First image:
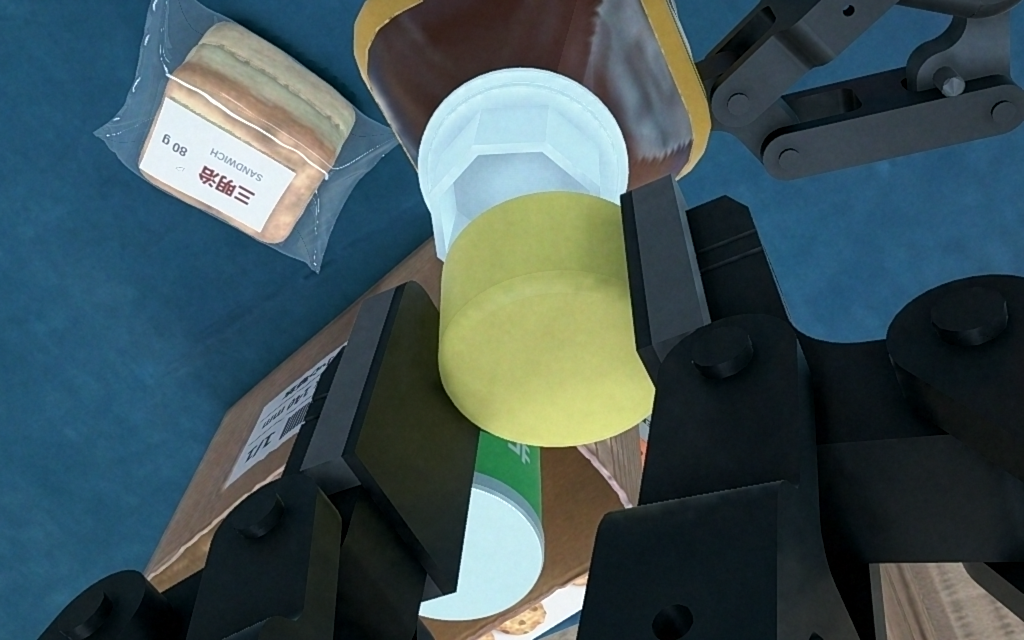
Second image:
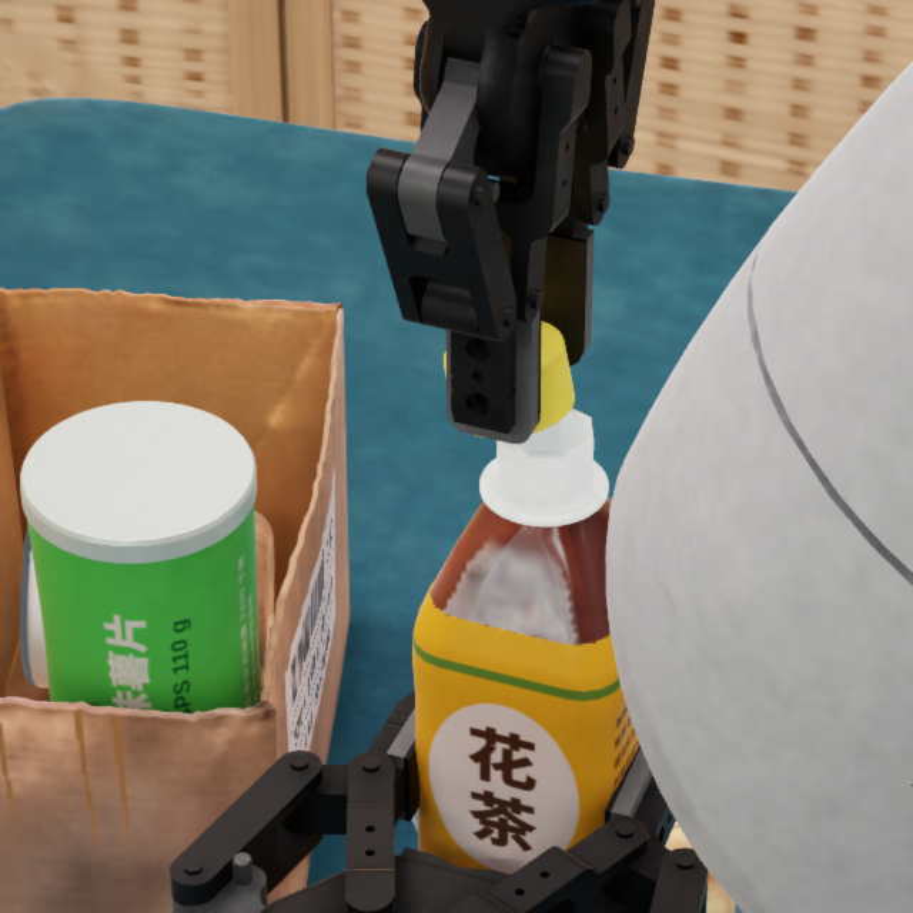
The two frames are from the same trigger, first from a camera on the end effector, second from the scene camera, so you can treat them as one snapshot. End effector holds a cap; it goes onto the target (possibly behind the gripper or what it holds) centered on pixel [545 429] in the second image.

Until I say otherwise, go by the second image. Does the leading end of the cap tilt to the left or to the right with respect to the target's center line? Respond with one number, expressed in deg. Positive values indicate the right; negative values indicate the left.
9

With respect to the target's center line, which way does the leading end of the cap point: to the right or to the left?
right

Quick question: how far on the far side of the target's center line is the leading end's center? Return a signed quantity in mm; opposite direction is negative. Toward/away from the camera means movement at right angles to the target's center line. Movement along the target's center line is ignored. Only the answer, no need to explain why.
0.1

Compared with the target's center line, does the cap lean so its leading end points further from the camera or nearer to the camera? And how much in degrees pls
4 degrees nearer

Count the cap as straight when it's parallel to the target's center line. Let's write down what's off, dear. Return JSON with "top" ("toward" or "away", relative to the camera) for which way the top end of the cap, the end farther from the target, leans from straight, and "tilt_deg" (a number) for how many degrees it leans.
{"top": "away", "tilt_deg": 4}
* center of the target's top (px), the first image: (516, 223)
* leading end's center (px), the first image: (554, 282)
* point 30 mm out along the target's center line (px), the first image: (502, 341)
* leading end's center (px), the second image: (513, 406)
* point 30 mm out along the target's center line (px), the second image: (546, 330)
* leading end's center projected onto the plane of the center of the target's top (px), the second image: (513, 429)
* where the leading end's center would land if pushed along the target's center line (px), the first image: (555, 258)

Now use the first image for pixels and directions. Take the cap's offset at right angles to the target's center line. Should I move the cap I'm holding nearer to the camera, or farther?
I should move it nearer.

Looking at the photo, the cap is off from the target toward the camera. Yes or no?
No
